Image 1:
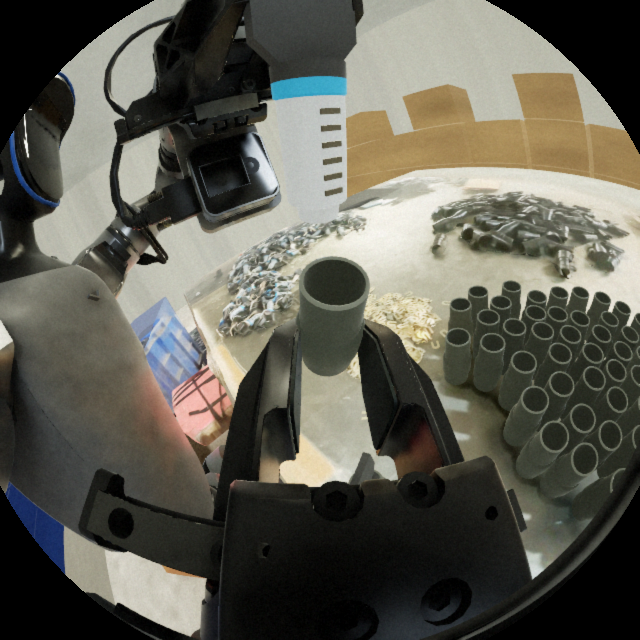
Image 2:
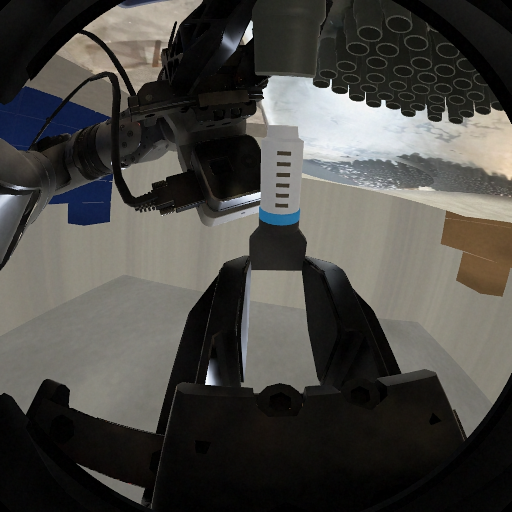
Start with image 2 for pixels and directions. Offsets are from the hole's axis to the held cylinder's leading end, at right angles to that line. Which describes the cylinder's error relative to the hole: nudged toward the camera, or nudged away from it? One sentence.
It's nudged toward the camera.
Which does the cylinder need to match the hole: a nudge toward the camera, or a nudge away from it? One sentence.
It needs a nudge away from the camera.
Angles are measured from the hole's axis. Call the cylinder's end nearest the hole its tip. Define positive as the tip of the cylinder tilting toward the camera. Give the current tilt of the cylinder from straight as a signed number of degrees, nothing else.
-9
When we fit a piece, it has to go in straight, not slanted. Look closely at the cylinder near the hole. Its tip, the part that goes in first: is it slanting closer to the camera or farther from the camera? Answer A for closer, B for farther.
B
